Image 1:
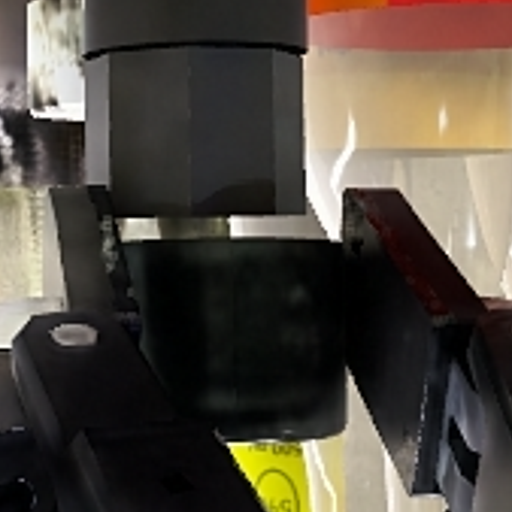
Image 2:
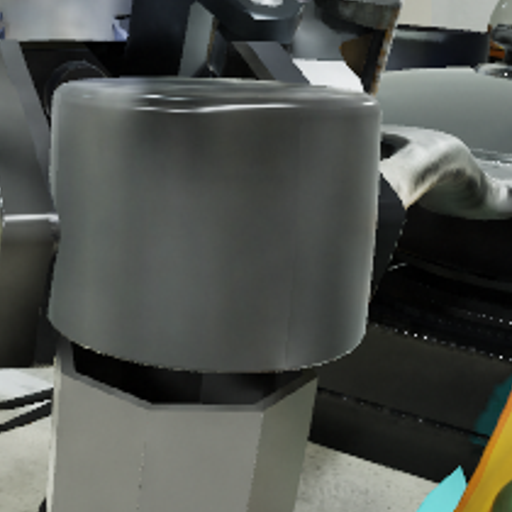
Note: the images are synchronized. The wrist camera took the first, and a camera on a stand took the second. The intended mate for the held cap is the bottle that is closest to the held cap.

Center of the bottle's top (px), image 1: (194, 216)
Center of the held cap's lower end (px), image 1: (213, 242)
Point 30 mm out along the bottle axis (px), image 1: (198, 448)
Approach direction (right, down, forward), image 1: [-0.01, -1.00, 0.07]
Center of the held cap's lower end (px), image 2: (205, 320)
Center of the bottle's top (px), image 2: (183, 354)
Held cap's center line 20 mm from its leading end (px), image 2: (216, 129)
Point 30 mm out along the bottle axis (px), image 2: (205, 65)
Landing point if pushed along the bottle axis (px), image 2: (202, 350)
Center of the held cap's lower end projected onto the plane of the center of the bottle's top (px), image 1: (213, 216)
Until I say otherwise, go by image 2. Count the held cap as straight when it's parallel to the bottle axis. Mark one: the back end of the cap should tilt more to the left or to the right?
right
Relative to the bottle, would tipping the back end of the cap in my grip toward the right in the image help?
Yes
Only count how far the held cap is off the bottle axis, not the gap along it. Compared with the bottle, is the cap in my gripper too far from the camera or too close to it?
It's too far from the camera.
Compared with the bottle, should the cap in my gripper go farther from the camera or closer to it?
It should go closer to the camera.
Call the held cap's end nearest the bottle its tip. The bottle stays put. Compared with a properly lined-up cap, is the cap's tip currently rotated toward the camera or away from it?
The tip is rotated 3° toward the camera.
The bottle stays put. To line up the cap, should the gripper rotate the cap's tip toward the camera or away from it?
Rotate the tip 3° away from the camera.
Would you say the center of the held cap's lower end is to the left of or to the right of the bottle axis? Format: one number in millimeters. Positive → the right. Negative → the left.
+1.9
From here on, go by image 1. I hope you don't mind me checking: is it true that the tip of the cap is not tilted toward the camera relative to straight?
Yes
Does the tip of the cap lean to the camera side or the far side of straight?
It leans to the far side, by 4°.
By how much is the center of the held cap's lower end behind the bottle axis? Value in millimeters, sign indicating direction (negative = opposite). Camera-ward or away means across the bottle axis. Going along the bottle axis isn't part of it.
-0.3
